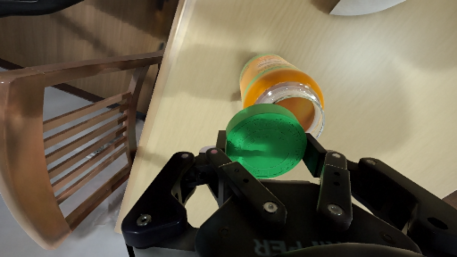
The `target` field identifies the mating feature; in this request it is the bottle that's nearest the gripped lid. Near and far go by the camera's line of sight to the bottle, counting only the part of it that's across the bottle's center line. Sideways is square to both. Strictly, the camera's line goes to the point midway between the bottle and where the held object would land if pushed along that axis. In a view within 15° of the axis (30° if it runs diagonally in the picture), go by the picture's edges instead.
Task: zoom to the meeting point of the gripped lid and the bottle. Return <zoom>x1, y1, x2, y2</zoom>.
<zoom>140, 0, 350, 210</zoom>
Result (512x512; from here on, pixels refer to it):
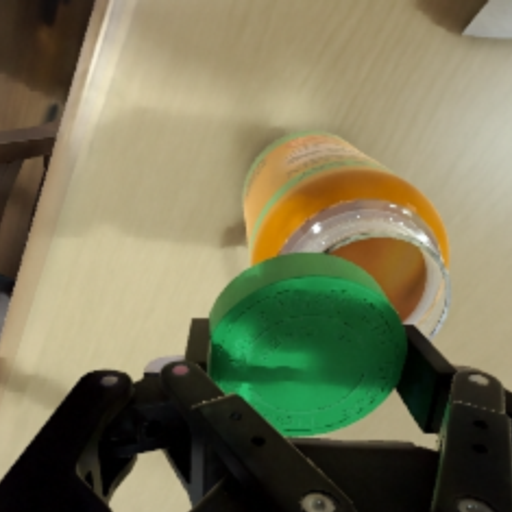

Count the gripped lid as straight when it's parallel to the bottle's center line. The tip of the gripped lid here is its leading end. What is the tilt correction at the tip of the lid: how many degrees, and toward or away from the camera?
3° away from the camera

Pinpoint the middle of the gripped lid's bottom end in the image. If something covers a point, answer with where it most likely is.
(296, 337)

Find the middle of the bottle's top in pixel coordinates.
(368, 309)

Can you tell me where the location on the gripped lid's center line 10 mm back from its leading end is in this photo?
(301, 352)

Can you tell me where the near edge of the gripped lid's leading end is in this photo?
(260, 261)

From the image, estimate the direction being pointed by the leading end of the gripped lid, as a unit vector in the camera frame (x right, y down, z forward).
[0.00, -0.52, 0.86]

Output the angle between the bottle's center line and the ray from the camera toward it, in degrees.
33

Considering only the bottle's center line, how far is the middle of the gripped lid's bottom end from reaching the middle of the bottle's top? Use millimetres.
7.6 mm

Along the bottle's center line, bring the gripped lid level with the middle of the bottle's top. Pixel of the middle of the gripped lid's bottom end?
(294, 327)
